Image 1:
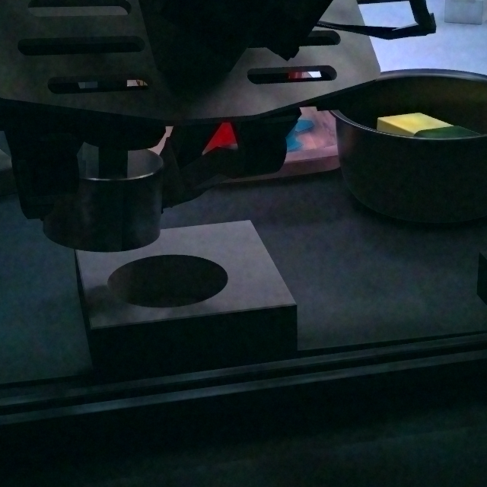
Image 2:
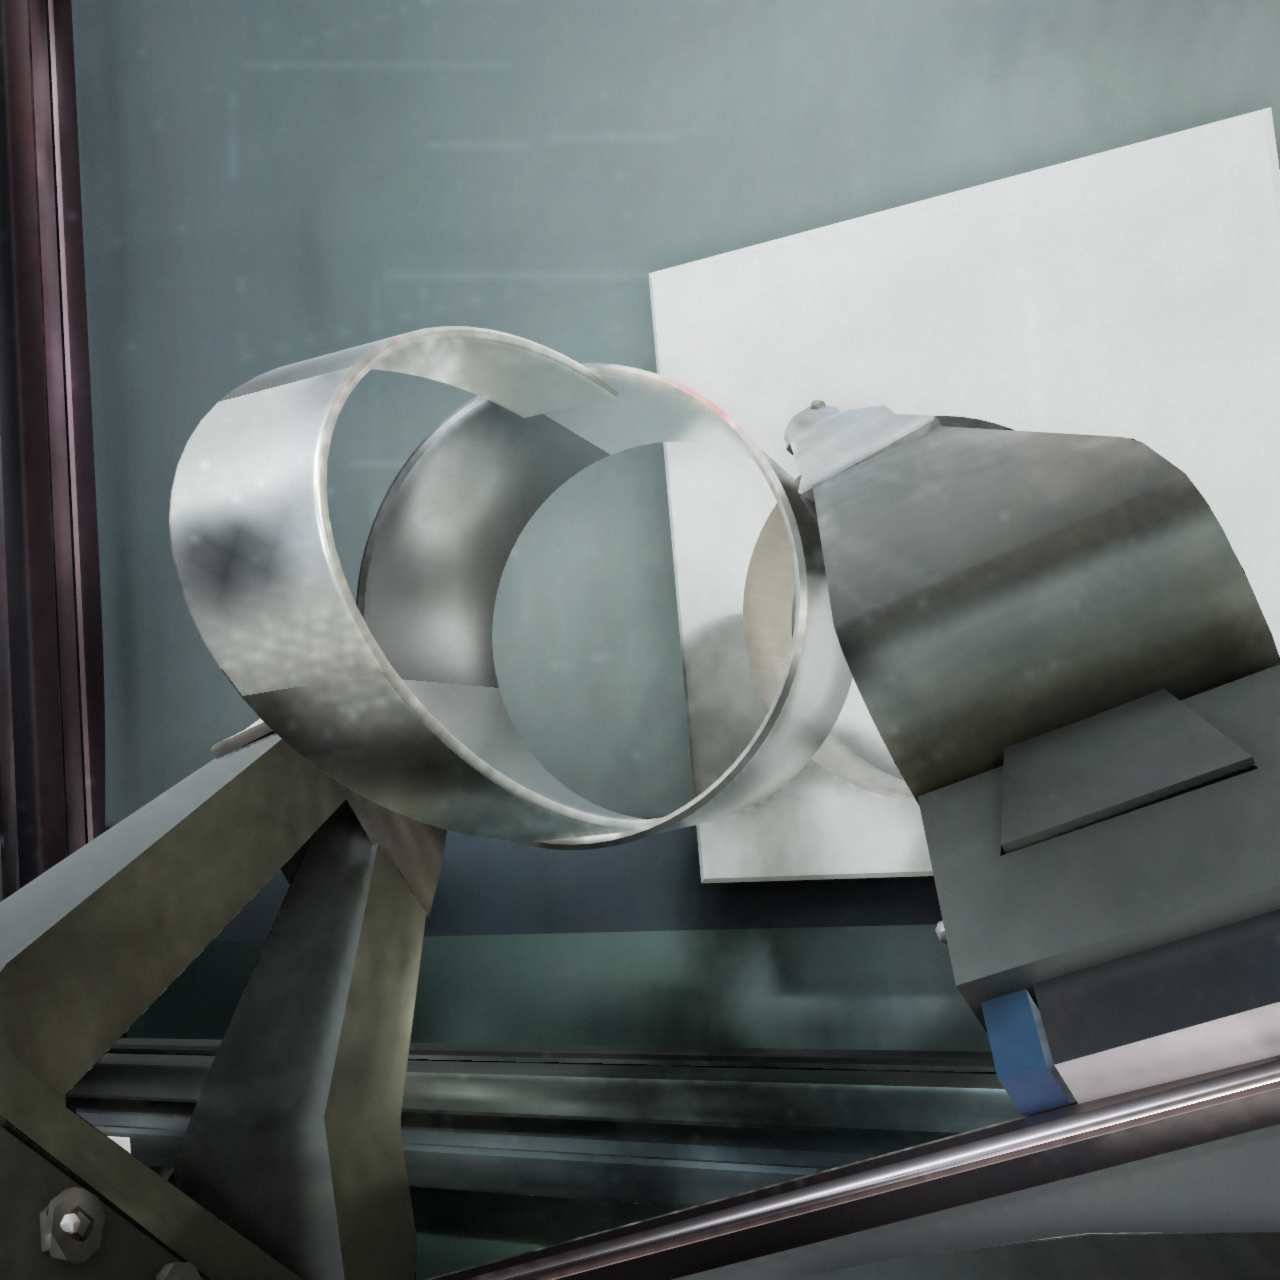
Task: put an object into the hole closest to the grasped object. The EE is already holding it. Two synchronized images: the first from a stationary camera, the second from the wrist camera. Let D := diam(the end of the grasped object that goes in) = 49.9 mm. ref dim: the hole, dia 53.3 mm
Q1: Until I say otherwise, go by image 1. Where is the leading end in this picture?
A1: (101, 229)
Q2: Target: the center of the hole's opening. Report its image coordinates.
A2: (167, 279)
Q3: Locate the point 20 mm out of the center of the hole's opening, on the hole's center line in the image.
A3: (165, 238)
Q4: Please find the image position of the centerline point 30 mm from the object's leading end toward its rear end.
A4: (104, 163)
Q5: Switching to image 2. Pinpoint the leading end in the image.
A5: (663, 628)
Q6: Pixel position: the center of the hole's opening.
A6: (923, 607)
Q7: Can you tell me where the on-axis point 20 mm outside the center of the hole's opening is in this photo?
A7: (887, 596)
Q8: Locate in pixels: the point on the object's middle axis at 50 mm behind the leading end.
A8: (482, 581)
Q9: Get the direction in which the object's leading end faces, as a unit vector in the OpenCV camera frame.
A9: [0.34, 0.08, 0.94]
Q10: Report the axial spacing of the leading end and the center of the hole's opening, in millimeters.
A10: 27.9 mm
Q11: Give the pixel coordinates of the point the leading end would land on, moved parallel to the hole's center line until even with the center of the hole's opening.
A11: (741, 639)
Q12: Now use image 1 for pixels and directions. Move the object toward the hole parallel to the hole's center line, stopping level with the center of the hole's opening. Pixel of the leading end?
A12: (106, 288)
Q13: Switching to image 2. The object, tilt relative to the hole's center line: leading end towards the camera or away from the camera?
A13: Away
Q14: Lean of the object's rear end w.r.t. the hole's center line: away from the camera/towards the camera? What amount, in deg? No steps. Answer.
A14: Towards, 5°
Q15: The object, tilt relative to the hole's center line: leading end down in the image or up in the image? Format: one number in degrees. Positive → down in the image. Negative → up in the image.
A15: 3
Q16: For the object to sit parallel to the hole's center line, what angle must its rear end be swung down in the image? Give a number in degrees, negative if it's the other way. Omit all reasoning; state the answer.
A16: 3
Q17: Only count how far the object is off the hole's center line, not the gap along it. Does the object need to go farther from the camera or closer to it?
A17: Closer to the camera, by 25.5 mm.
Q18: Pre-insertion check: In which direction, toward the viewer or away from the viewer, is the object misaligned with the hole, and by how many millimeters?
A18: Away from the viewer, 25.5 mm
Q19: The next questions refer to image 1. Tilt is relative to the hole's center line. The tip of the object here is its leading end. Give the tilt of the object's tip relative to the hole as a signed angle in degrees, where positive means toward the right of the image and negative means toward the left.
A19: -6°
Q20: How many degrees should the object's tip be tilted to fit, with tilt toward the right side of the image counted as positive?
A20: 6°
